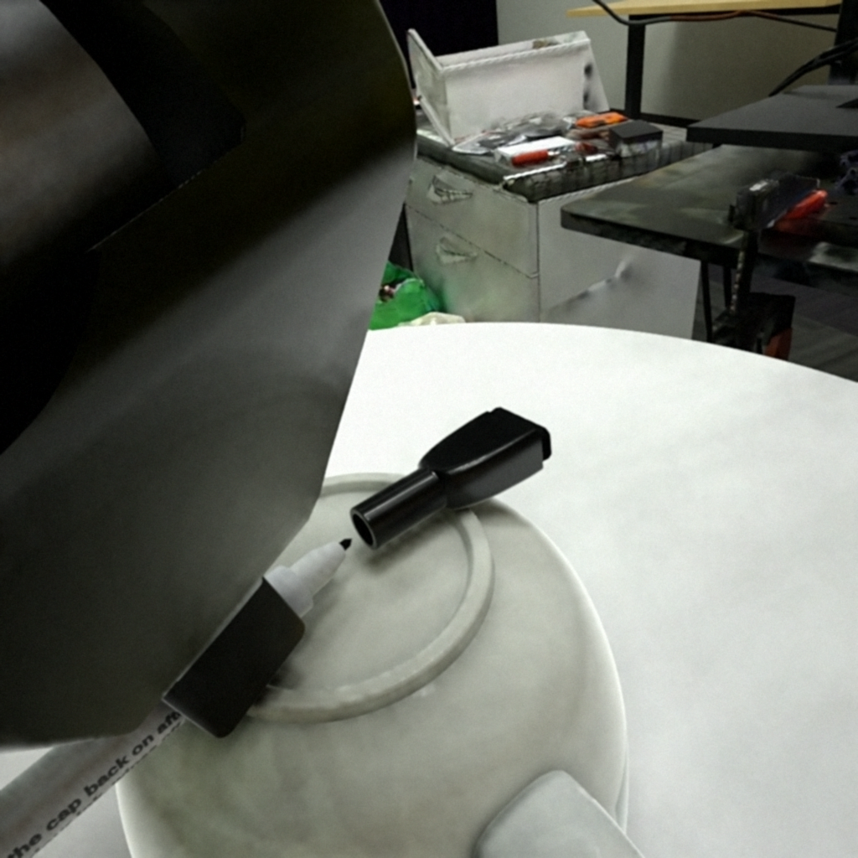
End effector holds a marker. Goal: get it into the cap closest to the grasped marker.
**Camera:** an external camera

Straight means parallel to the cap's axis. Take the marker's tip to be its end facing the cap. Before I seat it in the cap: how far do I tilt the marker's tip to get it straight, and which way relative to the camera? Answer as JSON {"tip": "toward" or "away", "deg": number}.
{"tip": "toward", "deg": 12}
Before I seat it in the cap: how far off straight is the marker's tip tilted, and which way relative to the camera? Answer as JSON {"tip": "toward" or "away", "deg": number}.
{"tip": "away", "deg": 12}
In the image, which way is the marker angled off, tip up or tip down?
Tip up
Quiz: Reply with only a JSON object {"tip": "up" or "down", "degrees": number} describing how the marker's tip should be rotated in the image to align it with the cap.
{"tip": "down", "degrees": 8}
